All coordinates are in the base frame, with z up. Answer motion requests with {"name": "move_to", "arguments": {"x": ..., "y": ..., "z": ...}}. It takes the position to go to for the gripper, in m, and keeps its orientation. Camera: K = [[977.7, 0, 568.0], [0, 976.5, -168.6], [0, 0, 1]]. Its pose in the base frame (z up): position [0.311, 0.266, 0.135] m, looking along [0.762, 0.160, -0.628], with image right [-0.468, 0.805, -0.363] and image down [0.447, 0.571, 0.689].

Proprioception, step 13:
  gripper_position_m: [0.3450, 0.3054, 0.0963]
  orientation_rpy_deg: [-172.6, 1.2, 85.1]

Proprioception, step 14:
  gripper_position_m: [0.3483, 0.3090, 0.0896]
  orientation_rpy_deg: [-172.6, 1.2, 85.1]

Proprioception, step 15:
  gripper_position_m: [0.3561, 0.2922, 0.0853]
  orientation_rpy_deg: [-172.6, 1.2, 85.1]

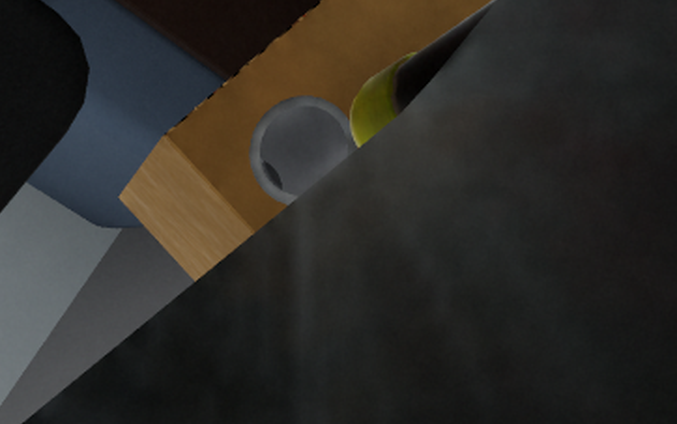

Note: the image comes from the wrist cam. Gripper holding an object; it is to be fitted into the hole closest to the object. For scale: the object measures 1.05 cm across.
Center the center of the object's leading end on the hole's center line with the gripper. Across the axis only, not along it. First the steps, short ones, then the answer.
Now at [0.3561, 0.2922, 0.0853]
Move by [0.0000, -0.0035, 0.0000]
x: 0.3561 + 0.0000 = 0.3561
y: 0.2922 - 0.0035 = 0.2887
z: 0.0853 + 0.0000 = 0.0853
So: {"name": "move_to", "arguments": {"x": 0.3561, "y": 0.2887, "z": 0.0853}}

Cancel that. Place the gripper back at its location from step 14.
{"name": "move_to", "arguments": {"x": 0.3483, "y": 0.3090, "z": 0.0896}}

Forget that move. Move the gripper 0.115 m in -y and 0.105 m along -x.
{"name": "move_to", "arguments": {"x": 0.2511, "y": 0.1772, "z": 0.0853}}
